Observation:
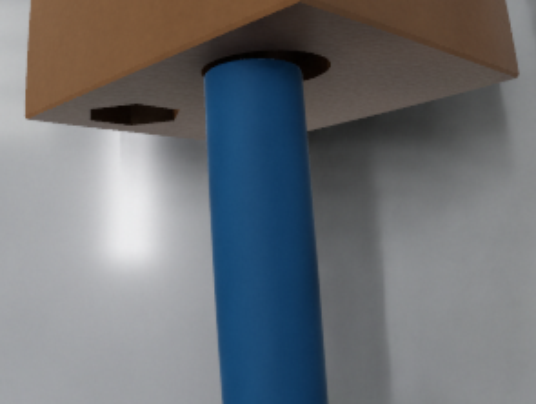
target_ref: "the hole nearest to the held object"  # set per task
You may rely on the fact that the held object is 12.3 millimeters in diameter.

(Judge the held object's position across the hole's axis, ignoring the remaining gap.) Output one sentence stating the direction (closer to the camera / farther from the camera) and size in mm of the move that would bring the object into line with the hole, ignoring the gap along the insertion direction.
Move it 2.6 mm farther from the camera.
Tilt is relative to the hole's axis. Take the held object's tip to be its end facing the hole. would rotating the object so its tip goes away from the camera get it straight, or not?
no
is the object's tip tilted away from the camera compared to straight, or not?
yes
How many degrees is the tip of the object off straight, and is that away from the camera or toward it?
2°, away from the camera
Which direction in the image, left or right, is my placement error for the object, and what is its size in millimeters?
Left, 1.7 mm
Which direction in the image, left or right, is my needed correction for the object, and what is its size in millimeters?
Right, 1.7 mm
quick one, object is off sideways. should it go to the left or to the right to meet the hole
to the right
